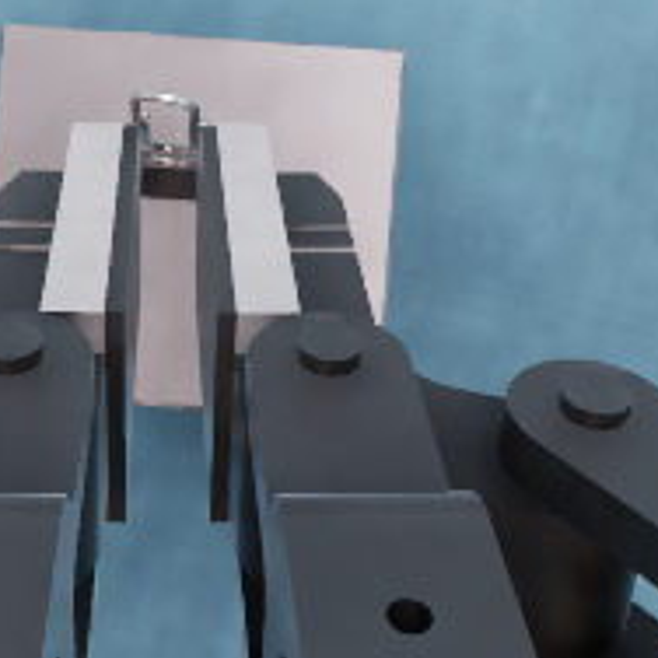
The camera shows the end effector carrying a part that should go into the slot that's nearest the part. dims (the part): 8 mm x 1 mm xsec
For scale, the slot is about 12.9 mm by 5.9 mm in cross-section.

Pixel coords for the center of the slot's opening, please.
[174, 176]
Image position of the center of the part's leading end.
[168, 161]
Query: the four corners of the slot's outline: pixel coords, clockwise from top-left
[125, 149], [227, 156], [223, 203], [121, 195]
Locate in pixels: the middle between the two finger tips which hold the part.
[168, 238]
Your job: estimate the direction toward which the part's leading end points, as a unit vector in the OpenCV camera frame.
[-0.03, 0.16, 0.99]
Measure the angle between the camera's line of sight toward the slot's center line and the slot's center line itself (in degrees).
8°
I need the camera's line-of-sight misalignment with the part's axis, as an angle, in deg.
13°
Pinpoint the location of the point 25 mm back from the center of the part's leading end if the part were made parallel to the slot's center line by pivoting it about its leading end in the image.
[143, 129]
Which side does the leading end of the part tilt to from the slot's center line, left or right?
left
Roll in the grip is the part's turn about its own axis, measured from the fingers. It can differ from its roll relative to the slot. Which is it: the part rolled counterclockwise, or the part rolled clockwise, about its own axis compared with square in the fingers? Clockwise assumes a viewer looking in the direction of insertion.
clockwise
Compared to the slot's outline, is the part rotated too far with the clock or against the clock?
with
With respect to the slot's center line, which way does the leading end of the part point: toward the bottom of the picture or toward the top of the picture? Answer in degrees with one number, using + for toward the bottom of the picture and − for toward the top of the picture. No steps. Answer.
+5
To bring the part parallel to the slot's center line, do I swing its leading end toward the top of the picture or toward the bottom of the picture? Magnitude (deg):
up, 5°
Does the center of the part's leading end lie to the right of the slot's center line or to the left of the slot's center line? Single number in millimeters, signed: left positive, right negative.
-0.5
